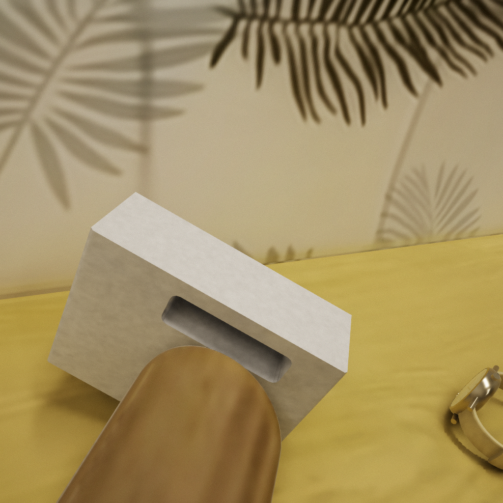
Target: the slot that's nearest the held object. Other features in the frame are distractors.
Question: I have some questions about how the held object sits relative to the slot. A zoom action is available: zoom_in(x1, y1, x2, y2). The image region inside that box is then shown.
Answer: zoom_in(60, 213, 350, 503)
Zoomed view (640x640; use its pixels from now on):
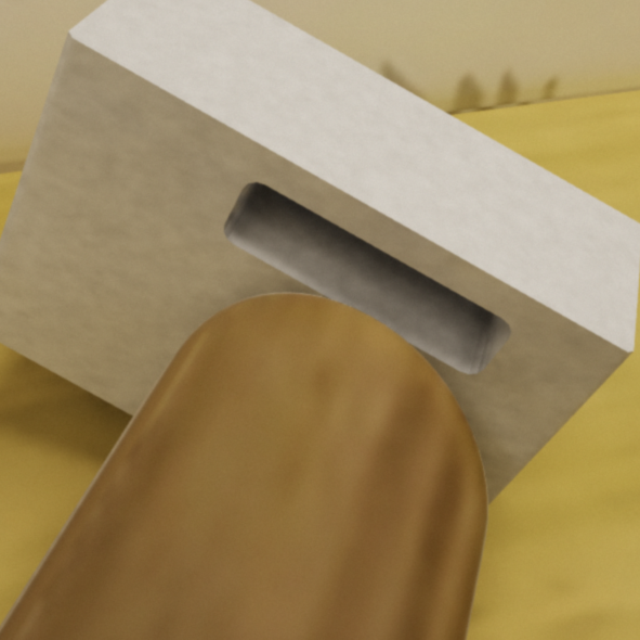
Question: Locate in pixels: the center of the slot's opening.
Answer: (365, 280)
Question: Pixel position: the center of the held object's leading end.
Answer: (366, 343)
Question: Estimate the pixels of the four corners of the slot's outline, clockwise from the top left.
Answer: (249, 175), (518, 327), (475, 380), (218, 236)
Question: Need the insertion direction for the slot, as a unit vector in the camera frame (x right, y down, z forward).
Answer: [0.23, -0.47, 0.85]
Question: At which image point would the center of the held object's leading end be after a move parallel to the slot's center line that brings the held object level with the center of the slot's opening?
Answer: (383, 300)
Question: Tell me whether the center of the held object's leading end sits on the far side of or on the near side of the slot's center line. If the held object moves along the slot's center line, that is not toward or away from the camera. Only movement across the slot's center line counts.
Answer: far side
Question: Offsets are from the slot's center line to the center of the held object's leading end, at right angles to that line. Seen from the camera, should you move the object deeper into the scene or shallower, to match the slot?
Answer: Shallower
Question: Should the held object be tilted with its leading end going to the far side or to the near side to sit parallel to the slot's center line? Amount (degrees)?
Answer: near side, 2°
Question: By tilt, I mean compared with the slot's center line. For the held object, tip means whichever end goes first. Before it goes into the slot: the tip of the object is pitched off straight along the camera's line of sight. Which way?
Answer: Away from the lens
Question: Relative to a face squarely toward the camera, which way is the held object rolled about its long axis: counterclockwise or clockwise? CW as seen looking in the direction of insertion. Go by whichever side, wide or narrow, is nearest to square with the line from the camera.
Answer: clockwise
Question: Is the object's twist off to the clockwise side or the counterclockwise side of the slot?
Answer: clockwise
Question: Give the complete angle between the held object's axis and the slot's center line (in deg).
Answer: 2°
